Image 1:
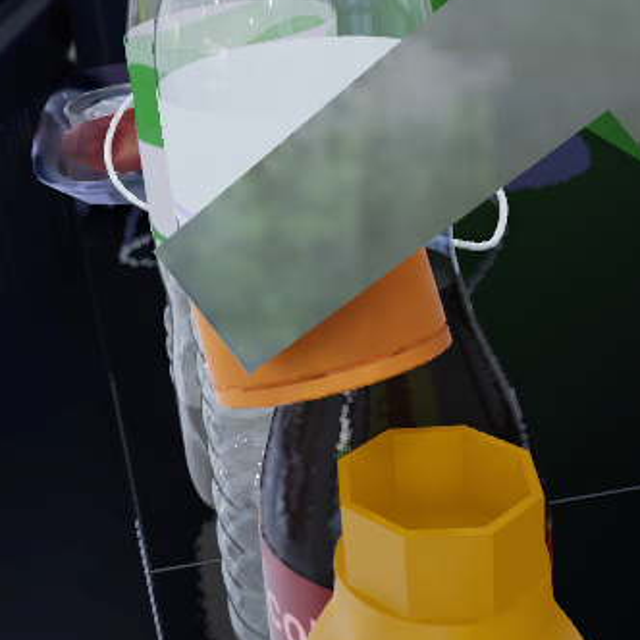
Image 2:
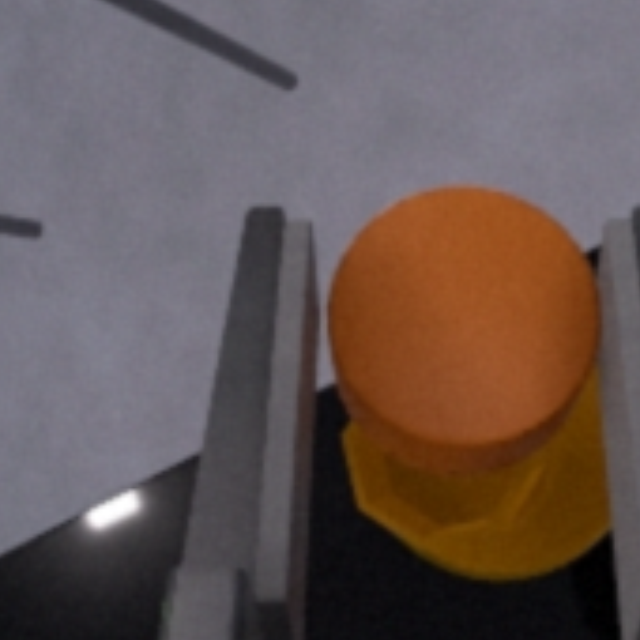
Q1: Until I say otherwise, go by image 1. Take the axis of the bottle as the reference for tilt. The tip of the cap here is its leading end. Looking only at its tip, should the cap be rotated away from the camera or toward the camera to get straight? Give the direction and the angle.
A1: Away from the camera, 18.6°

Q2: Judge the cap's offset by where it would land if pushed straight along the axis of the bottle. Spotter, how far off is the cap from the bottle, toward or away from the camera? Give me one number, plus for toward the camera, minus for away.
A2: -8.8 mm

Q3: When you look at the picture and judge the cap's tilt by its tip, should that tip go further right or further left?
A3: The tip should go further left.

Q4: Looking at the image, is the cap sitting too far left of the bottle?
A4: Yes

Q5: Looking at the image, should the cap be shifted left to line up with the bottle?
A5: No
